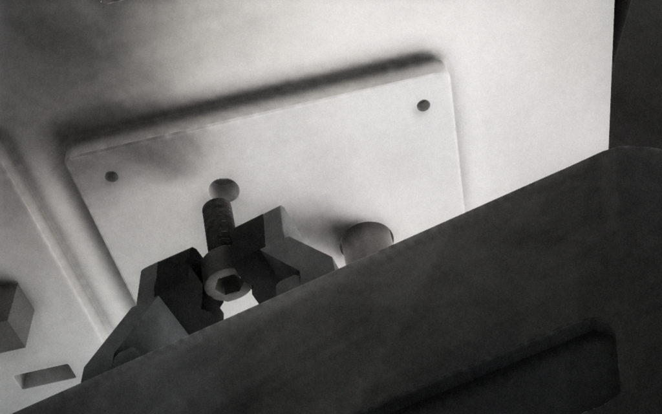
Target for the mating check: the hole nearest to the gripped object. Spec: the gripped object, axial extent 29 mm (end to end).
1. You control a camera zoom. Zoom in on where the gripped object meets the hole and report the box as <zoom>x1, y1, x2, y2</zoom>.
<zoom>140, 80, 350, 290</zoom>
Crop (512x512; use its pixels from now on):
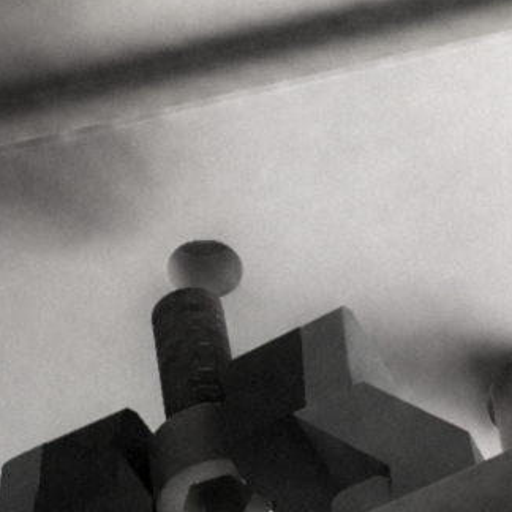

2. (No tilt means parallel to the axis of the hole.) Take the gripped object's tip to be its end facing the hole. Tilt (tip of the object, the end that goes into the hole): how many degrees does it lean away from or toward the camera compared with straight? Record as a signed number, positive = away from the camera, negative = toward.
-5°

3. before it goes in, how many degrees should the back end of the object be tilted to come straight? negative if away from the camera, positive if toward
+5°

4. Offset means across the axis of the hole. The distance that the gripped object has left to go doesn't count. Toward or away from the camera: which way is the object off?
Toward the camera

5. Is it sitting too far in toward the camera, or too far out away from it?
Too far in toward the camera

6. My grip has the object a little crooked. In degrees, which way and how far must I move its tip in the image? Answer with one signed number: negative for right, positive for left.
-6°

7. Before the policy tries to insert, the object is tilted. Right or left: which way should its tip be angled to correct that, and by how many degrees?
Right, 6 degrees

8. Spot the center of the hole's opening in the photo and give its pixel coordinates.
(204, 270)

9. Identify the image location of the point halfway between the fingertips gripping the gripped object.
(210, 421)

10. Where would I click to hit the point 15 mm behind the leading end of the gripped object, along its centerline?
(202, 407)

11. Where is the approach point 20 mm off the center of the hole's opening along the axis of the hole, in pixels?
(206, 378)

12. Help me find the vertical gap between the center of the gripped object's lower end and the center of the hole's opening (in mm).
12.8

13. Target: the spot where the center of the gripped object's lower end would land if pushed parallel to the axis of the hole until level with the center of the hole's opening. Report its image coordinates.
(186, 245)
